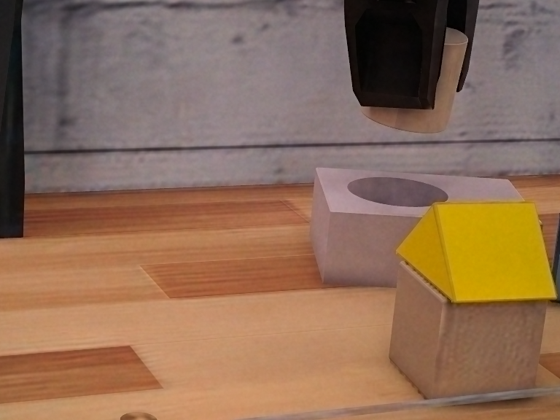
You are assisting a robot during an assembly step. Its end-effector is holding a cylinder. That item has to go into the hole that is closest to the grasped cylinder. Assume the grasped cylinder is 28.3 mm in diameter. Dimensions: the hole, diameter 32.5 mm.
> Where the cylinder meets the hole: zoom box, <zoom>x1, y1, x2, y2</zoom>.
<zoom>290, 0, 510, 220</zoom>
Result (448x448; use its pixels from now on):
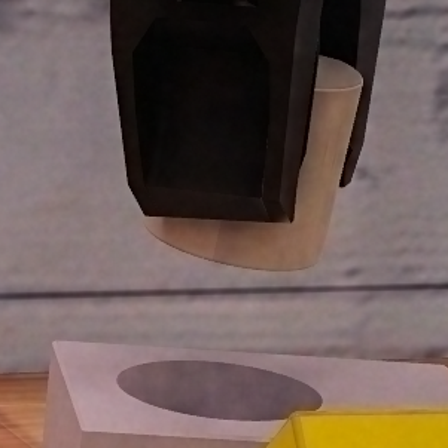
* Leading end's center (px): (231, 240)
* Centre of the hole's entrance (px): (219, 389)
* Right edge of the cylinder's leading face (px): (321, 258)
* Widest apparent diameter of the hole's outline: 207 px
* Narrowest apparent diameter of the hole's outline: 56 px
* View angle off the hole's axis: 74.1°
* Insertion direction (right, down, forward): [-0.09, 0.95, 0.29]
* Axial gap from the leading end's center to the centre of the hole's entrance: 24 mm
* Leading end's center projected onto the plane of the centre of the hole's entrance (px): (214, 387)
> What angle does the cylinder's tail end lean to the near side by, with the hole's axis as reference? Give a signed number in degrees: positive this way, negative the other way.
3.3
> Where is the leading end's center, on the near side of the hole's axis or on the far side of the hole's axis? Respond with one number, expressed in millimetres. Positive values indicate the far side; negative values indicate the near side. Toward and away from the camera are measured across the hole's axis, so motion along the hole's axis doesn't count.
1
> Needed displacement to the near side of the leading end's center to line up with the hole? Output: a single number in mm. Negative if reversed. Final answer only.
1
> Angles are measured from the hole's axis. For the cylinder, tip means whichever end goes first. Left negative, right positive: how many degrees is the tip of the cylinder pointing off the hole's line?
-5.9°
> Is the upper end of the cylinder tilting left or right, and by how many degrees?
Right, 5.9 degrees
